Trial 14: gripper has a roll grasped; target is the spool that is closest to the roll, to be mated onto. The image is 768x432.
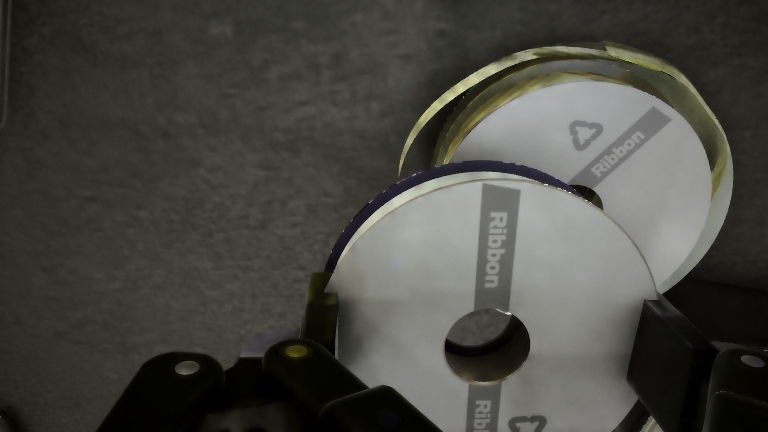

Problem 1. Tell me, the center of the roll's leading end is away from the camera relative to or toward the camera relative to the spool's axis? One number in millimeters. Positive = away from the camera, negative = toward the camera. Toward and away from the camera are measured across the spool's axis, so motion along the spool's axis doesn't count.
+0.3
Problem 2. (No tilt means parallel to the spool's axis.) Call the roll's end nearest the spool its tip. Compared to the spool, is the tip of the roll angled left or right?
Left.
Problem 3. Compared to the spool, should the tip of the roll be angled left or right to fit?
Right.
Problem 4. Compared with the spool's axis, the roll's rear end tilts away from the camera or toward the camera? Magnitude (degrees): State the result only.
9° toward
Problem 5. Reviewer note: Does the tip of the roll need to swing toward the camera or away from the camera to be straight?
The tip needs to swing 9° toward the camera.
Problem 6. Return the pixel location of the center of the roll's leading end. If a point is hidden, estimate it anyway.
(472, 310)
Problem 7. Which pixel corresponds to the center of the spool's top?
(570, 214)
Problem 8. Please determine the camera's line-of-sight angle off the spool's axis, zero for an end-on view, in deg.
32
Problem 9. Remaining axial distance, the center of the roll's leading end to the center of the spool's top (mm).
33.7 mm
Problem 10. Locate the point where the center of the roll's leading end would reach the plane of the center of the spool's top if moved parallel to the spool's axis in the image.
(463, 244)
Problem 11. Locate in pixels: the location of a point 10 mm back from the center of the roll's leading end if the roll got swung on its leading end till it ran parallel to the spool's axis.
(476, 335)
